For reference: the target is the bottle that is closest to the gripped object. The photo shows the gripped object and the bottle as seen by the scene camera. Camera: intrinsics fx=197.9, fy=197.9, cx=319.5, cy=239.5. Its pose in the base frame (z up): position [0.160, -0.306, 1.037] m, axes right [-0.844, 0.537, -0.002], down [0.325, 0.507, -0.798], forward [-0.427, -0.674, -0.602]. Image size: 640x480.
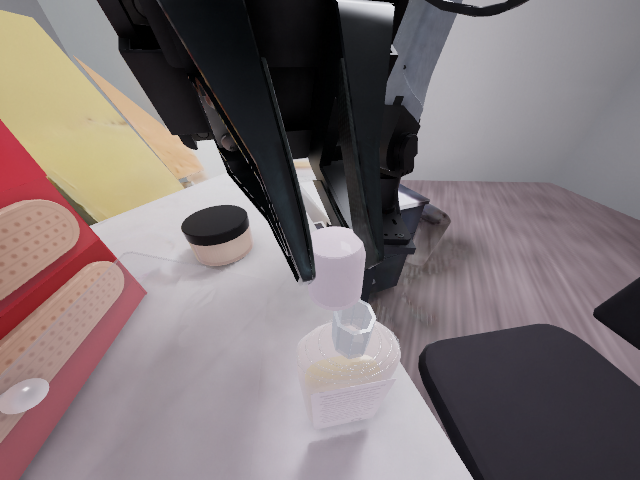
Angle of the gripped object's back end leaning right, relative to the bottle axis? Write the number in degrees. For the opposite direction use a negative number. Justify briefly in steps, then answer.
Leading end at [334, 288]
20 mm back along its center line: [334, 247]
If it were straight, that would be at [337, 250]
The difference has a component of 3.6 px left
At about 2.93 px/mm, that's 3.6 / 2.93 = 1.2 mm
Its back end leans asin(1.2 / 20) = 3° that way, so its leading end points right
Answer: -3
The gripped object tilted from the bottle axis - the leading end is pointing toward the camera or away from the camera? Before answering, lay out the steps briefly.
If it were straight, the gripped object would be seen about 39° from end-on
It's seen about 44° from end-on
Its back end leans 44 - 39 = 5° away from the camera, so its leading end points toward the camera
Answer: toward
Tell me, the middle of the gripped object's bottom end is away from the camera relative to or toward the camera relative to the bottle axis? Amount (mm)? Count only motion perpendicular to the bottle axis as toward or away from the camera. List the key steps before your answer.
Leading end at [334, 288], bottle at [354, 314]
Gap along the axis ≈ 7.1 mm
Pushed straight on, it lands at [334, 299]
Its miss has a component of 11.1 px away from the camera
Scale that way ≈ 2.12 px/mm
Offset = 11.1 / 2.12 = 5.2 mm
Answer: away, 5.2 mm
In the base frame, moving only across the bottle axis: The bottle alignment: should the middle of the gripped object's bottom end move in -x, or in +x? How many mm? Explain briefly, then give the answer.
Move right ≈ 8.9 mm, along [-0.72, 0.69, 0.00]
Move away from the camera ≈ -5.3 mm, along [-0.69, -0.72, 0.00]
x: 8.9 × -0.72 + -5.3 × -0.69 = -2.8 mm
Answer: -x, 2.8 mm
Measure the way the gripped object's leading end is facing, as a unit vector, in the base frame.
[0.01, 0.10, -1.00]
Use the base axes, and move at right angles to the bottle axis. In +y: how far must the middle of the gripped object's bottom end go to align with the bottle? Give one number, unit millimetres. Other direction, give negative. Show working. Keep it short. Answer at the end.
Move right ≈ 8.9 mm, along [-0.72, 0.69, 0.00]
Move away from the camera ≈ -5.3 mm, along [-0.69, -0.72, 0.00]
y: 8.9 × 0.69 + -5.3 × -0.72 = 10.0 mm
Answer: +10.0
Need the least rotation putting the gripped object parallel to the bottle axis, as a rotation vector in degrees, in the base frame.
[-5, 0, 0]
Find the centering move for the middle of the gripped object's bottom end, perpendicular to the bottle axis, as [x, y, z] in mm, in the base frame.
[-2.8, 9.9, 0.0]
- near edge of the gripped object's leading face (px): [330, 310]
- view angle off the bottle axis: 33°
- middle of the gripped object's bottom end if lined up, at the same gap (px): [356, 303]
